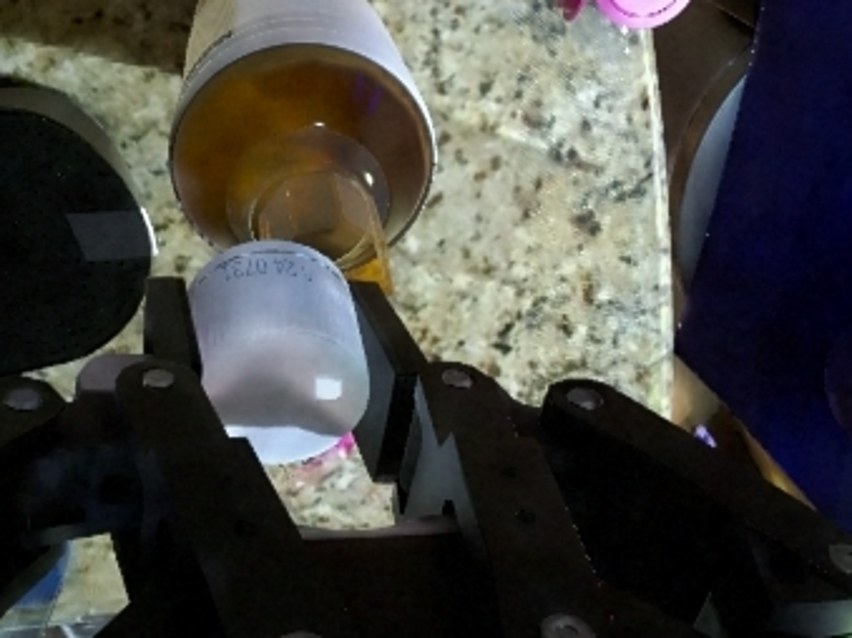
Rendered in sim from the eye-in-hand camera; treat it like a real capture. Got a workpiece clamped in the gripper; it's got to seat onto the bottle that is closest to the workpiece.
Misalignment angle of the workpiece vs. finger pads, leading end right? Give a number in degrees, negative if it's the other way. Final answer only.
4
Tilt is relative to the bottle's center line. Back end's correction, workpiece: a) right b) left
b
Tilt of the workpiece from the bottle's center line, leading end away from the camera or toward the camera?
Toward
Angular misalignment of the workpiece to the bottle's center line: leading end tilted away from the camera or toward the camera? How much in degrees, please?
Toward, 6 deg
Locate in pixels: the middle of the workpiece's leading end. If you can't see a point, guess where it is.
(267, 310)
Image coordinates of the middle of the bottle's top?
(328, 279)
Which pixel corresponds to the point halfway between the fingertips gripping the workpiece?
(255, 325)
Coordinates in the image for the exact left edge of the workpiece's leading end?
(183, 320)
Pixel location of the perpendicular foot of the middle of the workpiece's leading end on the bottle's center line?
(333, 307)
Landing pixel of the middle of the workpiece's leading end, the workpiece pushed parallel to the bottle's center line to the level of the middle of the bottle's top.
(266, 283)
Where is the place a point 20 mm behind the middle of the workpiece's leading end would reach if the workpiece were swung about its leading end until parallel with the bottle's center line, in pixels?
(269, 375)
